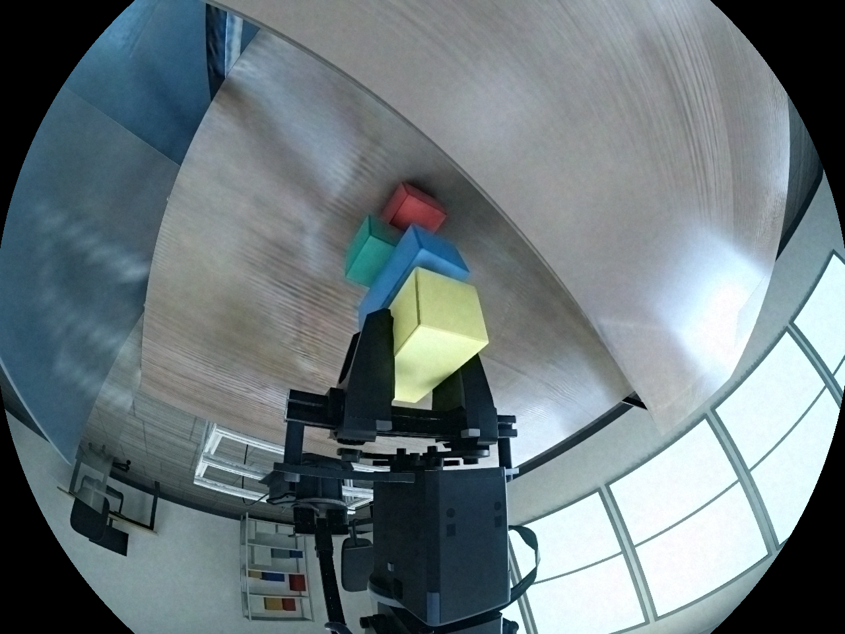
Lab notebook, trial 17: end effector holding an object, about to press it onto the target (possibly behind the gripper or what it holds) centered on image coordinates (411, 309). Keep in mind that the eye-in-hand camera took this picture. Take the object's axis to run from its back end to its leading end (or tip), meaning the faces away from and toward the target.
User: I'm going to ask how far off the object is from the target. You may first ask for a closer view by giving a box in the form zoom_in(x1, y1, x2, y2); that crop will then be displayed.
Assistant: zoom_in(320, 190, 530, 400)
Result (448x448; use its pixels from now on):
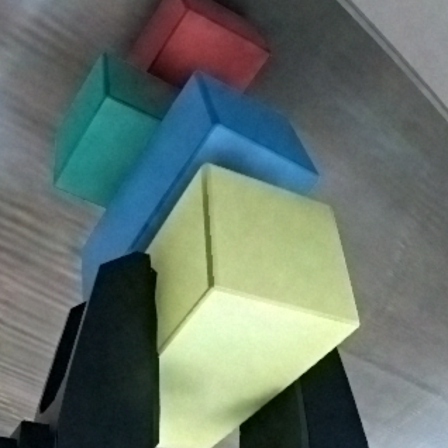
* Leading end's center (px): [199, 275]
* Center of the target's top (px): [195, 253]
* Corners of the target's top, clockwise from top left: [215, 120], [325, 177], [180, 353], [79, 322]
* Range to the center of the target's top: 14.2 cm
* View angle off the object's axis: 52°
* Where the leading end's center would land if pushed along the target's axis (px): [193, 252]

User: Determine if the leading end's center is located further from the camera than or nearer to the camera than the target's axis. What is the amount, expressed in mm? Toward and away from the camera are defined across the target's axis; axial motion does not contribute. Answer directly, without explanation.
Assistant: 0 mm

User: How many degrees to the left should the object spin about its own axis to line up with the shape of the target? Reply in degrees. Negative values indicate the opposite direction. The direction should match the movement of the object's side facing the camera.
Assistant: -7

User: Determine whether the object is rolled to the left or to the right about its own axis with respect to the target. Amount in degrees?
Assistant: Left, 7°

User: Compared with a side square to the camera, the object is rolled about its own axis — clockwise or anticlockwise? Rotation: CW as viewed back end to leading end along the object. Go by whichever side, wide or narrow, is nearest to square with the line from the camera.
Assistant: Clockwise

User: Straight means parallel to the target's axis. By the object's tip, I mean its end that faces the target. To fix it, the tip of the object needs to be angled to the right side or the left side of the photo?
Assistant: It needs to be angled to the left side.

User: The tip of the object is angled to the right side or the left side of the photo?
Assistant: It is angled to the right side.

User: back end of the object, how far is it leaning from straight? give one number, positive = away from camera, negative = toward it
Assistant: +9°

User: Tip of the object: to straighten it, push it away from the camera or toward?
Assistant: Away
